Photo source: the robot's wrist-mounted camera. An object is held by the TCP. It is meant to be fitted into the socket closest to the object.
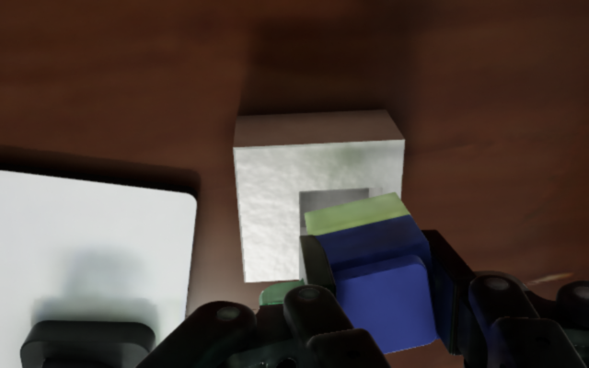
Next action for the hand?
Tilt the object's tail end 7 degrees away from the camera, pivoting on its leading end. Turn it 11 degrees clockwise, as seen from its tail end. Move the object 4.6 mm left and 8.3 mm away from the camera. Then slide it straight in.

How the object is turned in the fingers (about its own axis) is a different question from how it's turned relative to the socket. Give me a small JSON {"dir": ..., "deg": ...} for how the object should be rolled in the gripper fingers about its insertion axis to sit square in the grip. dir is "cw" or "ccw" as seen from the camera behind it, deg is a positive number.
{"dir": "cw", "deg": 12}

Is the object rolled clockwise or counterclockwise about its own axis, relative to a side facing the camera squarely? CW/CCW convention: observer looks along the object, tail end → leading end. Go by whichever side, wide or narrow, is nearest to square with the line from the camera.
clockwise

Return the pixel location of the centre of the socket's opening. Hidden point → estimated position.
(340,225)

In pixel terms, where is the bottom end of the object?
(358,243)

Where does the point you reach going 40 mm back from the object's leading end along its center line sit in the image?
(381,306)

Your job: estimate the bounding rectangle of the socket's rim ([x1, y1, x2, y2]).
[298, 187, 382, 261]

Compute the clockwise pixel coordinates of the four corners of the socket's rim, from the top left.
(298,191), (382,187), (379,256), (300,261)

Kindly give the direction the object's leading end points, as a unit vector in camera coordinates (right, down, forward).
[-0.05, -0.33, 0.94]

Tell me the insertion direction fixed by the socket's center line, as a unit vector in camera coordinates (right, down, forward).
[-0.06, -0.45, 0.89]

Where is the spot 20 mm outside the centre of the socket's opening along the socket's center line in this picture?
(347,253)

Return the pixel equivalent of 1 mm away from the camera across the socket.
2.1

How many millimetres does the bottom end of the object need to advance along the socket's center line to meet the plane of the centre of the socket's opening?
27.2 mm

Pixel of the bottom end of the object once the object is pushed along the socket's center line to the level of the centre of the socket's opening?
(346,205)

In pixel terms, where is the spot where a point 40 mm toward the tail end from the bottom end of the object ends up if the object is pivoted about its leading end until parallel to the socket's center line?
(381,321)
